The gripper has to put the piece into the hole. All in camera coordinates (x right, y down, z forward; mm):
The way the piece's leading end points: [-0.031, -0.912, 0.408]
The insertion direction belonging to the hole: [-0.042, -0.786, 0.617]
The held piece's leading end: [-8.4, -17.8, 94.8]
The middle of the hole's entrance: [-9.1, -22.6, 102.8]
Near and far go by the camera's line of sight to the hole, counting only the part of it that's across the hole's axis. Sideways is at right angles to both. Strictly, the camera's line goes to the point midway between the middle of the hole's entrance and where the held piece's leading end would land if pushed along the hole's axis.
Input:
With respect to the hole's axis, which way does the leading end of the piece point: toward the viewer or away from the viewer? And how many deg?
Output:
Toward, 14°

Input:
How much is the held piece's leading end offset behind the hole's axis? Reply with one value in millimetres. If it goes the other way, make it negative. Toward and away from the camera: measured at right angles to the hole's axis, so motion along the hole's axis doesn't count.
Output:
-3.4

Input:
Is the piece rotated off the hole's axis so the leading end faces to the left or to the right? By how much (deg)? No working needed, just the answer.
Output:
Left, 1°
